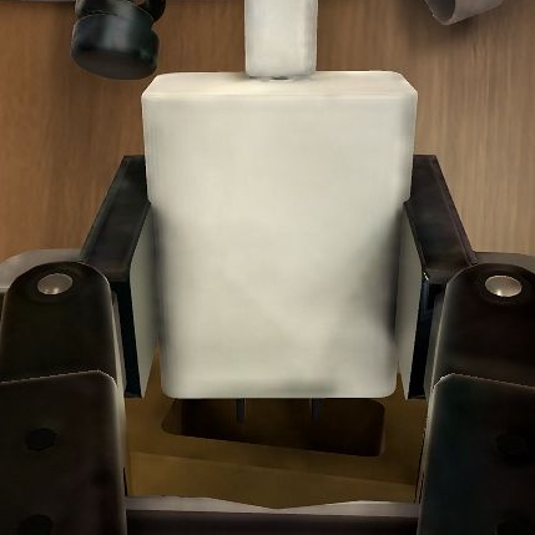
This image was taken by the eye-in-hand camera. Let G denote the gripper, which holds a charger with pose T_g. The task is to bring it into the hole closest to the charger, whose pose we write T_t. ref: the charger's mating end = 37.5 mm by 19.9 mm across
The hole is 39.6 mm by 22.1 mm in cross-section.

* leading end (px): (277, 413)
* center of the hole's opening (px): (276, 415)
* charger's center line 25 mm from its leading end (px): (277, 280)
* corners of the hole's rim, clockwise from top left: (185, 379), (384, 400), (386, 459), (156, 432)
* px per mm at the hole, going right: 5.4
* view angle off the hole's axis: 62 degrees
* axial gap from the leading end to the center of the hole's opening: 4.7 mm
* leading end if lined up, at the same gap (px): (278, 393)
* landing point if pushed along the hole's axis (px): (276, 437)
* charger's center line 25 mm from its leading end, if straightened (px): (286, 275)
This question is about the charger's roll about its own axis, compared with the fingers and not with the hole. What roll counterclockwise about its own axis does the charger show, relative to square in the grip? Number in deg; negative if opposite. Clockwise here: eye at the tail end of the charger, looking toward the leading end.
1
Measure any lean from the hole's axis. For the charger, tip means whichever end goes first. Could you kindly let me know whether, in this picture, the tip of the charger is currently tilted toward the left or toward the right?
The tip is tilted toward the right.
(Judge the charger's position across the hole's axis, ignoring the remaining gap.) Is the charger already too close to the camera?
Yes
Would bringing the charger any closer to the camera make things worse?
Yes
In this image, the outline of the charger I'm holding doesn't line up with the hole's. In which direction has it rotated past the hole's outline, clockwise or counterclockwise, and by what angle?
Counterclockwise, 8°.
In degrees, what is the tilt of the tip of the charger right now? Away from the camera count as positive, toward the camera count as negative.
+6°
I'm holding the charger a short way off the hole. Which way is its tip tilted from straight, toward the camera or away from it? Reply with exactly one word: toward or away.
away
